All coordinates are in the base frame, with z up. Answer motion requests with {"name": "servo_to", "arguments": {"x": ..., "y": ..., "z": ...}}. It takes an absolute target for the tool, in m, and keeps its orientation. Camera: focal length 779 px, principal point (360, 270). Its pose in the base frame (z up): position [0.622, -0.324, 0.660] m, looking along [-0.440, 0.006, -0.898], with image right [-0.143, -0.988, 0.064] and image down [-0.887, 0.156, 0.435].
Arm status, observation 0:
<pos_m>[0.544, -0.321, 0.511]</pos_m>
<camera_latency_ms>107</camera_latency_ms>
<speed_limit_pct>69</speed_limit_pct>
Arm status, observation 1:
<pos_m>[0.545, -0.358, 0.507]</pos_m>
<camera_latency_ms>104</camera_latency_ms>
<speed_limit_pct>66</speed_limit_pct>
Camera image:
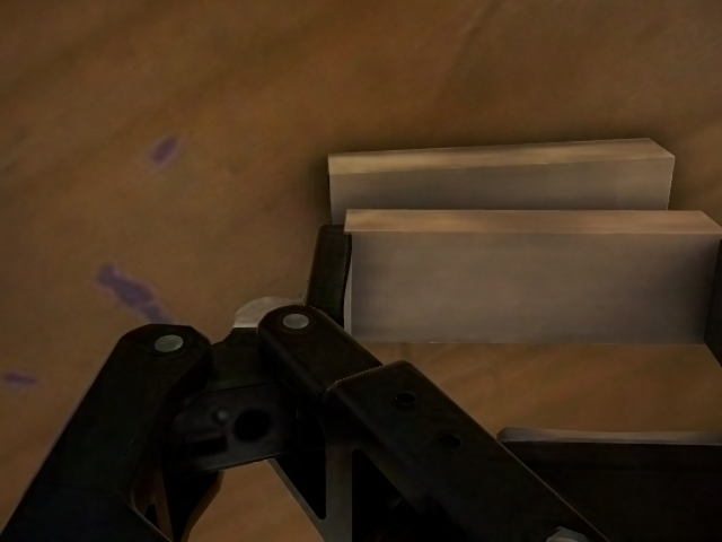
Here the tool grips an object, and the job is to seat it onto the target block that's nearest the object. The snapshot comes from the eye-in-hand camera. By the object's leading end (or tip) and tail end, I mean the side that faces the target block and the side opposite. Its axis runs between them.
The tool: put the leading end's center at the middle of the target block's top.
{"name": "servo_to", "arguments": {"x": 0.553, "y": -0.356, "z": 0.501}}

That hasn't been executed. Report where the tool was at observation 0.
[0.544, -0.321, 0.511]
